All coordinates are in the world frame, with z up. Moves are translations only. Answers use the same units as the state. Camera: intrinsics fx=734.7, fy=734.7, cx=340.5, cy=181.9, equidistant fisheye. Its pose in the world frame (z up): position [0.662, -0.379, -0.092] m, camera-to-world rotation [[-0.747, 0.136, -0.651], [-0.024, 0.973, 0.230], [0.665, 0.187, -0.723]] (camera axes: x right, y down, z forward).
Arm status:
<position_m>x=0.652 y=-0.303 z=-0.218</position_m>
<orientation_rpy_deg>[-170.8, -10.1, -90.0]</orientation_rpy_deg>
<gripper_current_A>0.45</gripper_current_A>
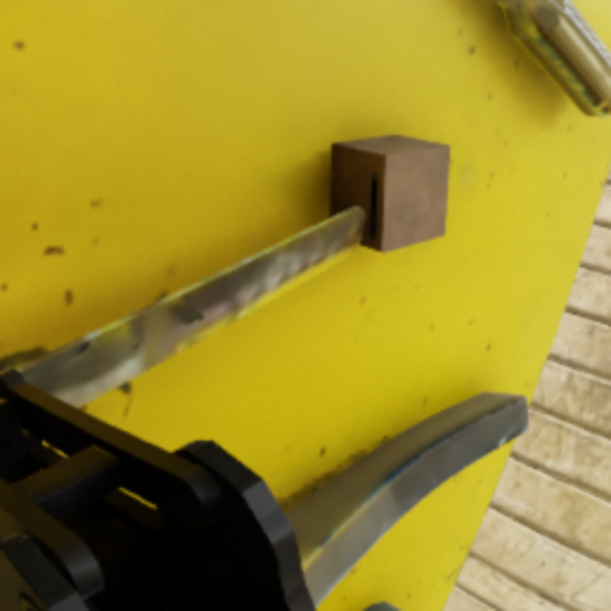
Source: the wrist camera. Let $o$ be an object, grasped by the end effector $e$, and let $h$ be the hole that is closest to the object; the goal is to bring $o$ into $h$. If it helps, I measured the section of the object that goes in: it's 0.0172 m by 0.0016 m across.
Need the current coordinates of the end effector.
x=0.652 y=-0.303 z=-0.218

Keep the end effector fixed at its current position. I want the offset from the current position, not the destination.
x=0.000 y=0.000 z=0.000
